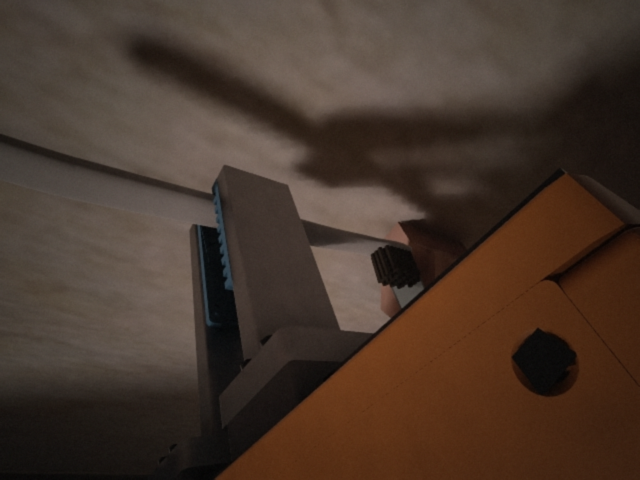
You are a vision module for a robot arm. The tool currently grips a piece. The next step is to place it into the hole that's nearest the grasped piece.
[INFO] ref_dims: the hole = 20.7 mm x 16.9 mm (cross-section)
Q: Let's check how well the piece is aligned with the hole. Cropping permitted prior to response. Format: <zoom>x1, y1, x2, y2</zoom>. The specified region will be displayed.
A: <zoom>280, 170, 490, 380</zoom>
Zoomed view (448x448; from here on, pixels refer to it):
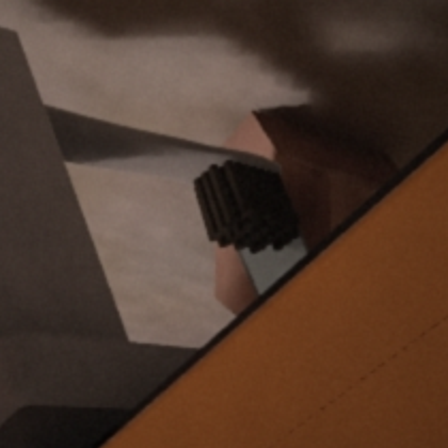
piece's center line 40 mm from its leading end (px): [131, 174]
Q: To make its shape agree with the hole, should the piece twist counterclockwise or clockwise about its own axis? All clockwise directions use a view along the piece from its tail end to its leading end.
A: counterclockwise
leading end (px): [281, 210]
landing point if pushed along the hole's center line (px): [297, 214]
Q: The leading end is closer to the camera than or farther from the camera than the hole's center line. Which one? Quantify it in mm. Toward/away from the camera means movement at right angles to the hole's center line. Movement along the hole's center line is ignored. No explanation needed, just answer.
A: closer, 7 mm
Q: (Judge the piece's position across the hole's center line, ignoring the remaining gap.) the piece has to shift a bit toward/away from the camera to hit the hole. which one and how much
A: away, 7 mm
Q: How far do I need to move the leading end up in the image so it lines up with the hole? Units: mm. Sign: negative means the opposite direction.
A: -7
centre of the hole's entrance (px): [268, 242]
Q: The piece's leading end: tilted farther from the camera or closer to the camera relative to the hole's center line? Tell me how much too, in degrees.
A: farther, 6 deg
